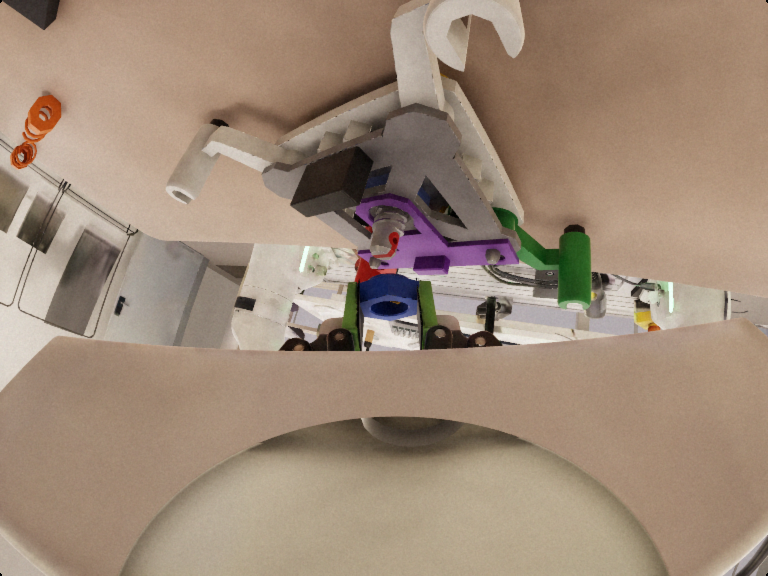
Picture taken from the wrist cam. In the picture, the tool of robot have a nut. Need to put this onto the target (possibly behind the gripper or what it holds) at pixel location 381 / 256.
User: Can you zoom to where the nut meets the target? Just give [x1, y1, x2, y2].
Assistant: [340, 230, 440, 330]
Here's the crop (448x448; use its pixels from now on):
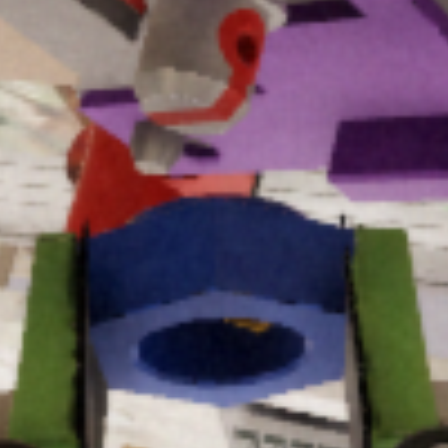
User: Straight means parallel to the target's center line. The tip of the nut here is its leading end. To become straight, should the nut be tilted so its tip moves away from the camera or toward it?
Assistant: It should be tilted so its tip moves toward the camera.
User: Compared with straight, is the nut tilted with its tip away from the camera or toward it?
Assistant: It's tilted with its tip away from the camera.
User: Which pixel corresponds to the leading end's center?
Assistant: (217,240)
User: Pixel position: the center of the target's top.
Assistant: (185,117)
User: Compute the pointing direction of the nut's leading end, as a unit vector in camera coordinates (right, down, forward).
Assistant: [-0.02, -0.90, 0.44]
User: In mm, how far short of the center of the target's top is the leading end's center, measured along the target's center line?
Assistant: 15 mm
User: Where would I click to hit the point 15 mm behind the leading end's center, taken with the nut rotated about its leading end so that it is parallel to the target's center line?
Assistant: (191,349)
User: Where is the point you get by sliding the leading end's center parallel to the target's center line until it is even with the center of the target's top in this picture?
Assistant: (244,133)
